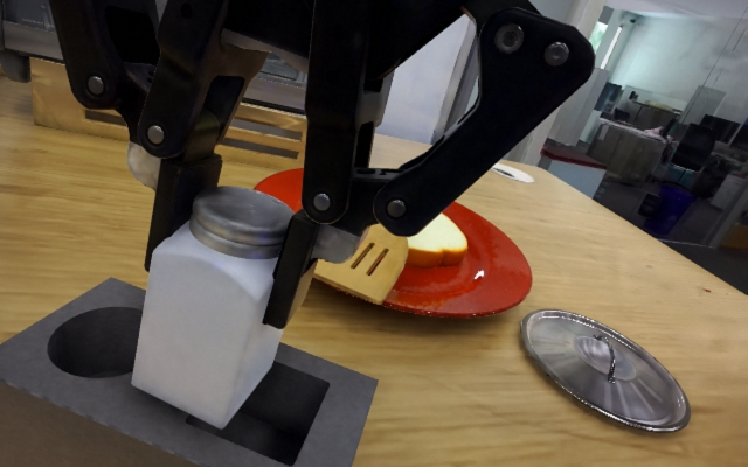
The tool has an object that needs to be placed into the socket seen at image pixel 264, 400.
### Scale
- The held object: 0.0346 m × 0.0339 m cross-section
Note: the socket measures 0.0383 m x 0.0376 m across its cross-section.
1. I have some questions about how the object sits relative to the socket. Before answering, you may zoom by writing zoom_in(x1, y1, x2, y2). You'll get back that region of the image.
zoom_in(0, 7, 460, 467)
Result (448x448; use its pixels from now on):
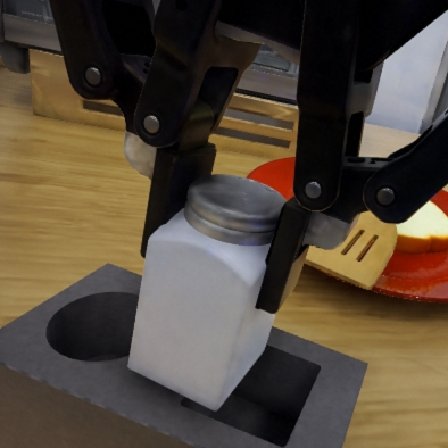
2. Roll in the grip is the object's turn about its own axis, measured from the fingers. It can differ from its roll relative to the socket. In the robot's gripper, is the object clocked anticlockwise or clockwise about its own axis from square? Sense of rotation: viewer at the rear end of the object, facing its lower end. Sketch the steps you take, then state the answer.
Across its lower end, its midline runs from (161, 339) to (243, 378)
Square in the fingers, that would run from (160, 340) to (244, 377)
So it's rolled about 2° clockwise
Answer: Clockwise
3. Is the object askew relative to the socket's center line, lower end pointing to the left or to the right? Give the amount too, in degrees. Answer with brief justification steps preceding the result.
Lower end at (201, 358)
50 mm back along its center line: (231, 240)
If it were straight, that would be at (218, 242)
The difference has a component of 11.9 px to the right
At about 3.32 px/mm, that's 11.9 / 3.32 = 3.6 mm
Its rear end leans asin(3.6 / 50) = 4° that way, so its lower end points to the left
Answer: 4° left
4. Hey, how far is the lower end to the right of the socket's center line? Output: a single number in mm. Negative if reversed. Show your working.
Lower end at (201, 358), socket at (257, 383)
Gap along the axis ≈ 2.5 mm
Pushed straight in, it lands at (201, 363)
Its miss has a component of 59.4 px to the left
Scale that way ≈ 2.85 px/mm
Offset = 59.4 / 2.85 = 20.8 mm
Answer: -20.8
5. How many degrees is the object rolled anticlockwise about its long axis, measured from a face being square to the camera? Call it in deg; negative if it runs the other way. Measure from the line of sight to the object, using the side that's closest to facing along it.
-24
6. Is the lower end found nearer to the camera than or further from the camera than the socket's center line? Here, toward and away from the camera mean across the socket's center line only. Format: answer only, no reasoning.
Further
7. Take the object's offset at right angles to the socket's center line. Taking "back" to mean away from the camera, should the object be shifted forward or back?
forward
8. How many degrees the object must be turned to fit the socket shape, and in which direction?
2° counterclockwise
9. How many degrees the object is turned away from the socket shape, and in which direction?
2° clockwise
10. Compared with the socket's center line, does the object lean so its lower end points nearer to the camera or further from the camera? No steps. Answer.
Nearer
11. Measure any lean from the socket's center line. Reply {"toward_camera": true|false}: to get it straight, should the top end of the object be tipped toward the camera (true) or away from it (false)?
{"toward_camera": true}
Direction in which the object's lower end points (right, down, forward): [-0.33, 0.87, 0.36]
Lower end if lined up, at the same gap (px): (258, 378)
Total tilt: 5°
